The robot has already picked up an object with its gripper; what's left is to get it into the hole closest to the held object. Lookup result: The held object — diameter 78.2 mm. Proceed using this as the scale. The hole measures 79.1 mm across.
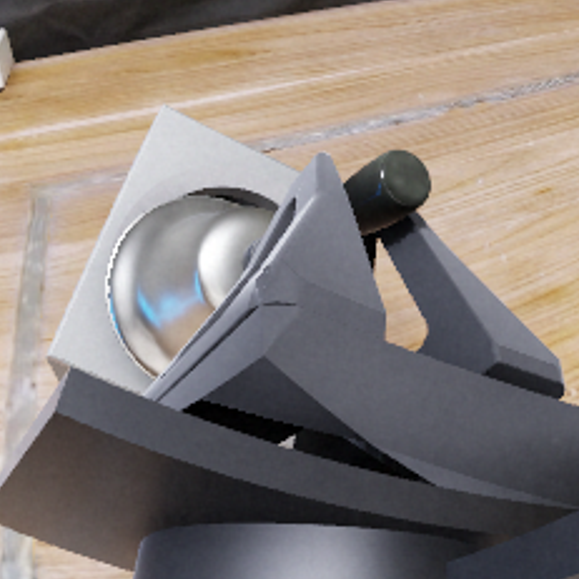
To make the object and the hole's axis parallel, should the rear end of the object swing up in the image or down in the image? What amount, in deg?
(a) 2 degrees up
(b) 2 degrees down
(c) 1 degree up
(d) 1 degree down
b
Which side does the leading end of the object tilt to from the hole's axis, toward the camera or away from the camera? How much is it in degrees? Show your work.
If it were straight, the object would be seen about 17° from end-on
It's seen about 22° from end-on
Its rear end leans 22 - 17 = 5° away from the camera, so its leading end points toward the camera
Answer: toward, 5 degrees
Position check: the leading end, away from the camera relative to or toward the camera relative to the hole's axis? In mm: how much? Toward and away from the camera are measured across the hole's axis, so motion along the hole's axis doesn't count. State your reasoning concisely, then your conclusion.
Leading end at (208, 295), hole at (232, 283)
Gap along the axis ≈ 6.7 mm
Pushed straight in, it lands at (204, 297)
Its miss has a component of 31.9 px toward the camera
Scale that way ≈ 2.45 px/mm
Offset = 31.9 / 2.45 = 13.0 mm
Answer: toward, 13.0 mm
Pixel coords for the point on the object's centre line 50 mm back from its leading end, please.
(261, 264)
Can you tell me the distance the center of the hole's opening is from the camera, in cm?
25.4 cm
